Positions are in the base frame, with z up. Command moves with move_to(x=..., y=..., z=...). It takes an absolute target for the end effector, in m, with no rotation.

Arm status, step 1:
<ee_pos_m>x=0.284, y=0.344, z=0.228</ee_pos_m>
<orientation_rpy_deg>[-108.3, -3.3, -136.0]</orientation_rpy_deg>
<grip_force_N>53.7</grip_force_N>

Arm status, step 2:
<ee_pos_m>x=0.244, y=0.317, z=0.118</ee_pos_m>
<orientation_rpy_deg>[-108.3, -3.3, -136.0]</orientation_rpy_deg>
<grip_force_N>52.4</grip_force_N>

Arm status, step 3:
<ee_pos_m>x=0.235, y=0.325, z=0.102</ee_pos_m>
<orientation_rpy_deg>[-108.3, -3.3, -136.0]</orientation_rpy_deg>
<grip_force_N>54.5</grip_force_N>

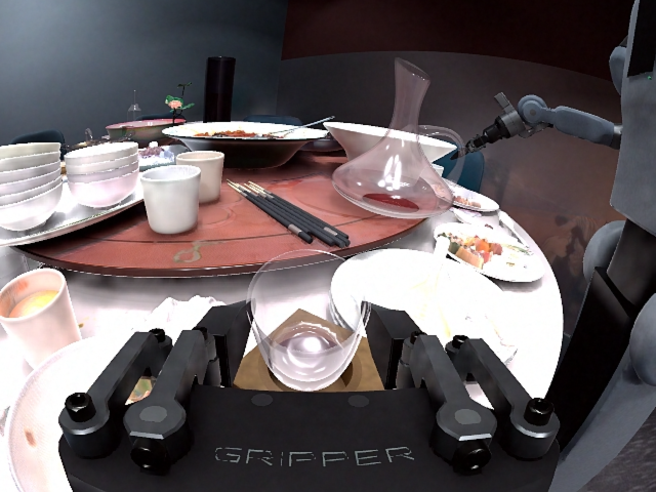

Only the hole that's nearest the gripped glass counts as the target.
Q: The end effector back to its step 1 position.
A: move_to(x=0.284, y=0.344, z=0.228)
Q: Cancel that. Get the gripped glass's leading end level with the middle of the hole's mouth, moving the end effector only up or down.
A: move_to(x=0.235, y=0.325, z=0.092)
